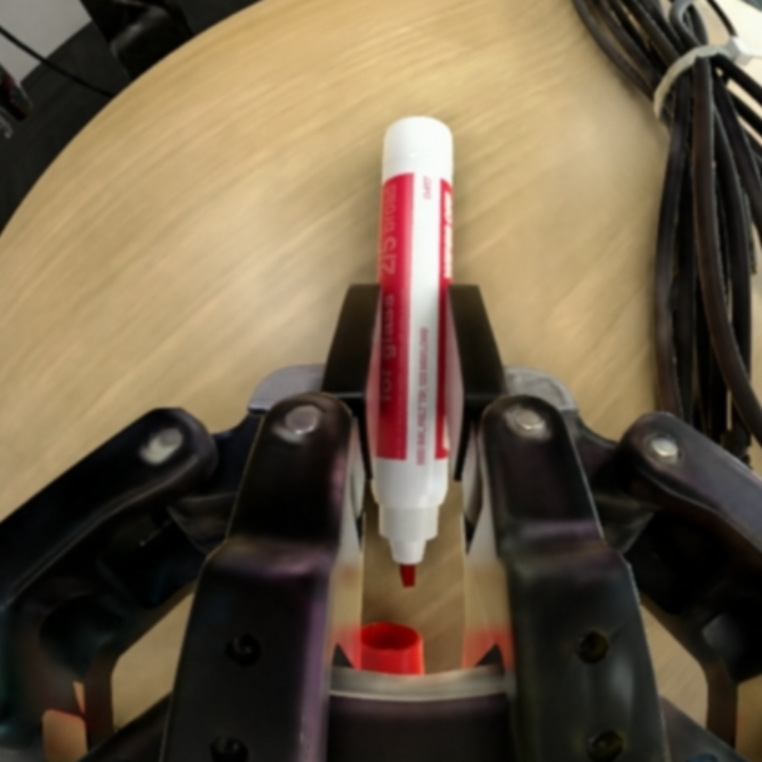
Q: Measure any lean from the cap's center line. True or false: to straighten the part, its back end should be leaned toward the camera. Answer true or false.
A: false

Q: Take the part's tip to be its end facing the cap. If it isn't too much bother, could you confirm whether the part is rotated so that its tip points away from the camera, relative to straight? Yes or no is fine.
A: Yes

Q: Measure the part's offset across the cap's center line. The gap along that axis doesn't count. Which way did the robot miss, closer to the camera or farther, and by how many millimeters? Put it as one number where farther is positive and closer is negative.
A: +1.6 mm

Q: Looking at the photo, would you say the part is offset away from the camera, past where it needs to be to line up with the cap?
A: Yes

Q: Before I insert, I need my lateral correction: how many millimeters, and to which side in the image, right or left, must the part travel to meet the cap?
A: 4.3 mm, left
